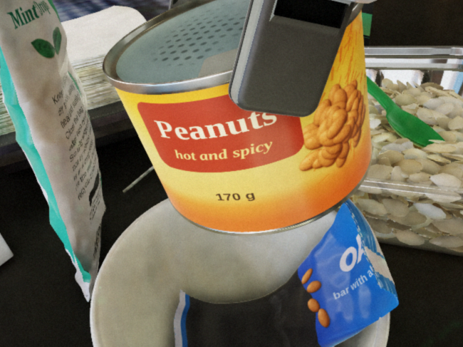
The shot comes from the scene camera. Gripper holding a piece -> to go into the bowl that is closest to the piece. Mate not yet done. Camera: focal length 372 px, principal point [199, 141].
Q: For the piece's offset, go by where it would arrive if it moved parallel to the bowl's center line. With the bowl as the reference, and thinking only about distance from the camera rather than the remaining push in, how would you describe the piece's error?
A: Further from the camera than the target
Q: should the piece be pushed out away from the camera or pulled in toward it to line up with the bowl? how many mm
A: pulled in toward the camera, 29.6 mm
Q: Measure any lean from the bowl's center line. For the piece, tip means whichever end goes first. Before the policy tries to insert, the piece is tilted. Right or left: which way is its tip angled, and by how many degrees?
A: Right, 10 degrees
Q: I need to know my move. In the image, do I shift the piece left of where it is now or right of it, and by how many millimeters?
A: Left of it, 16.4 mm
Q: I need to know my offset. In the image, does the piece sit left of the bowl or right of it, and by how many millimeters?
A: Right of it, 16.4 mm
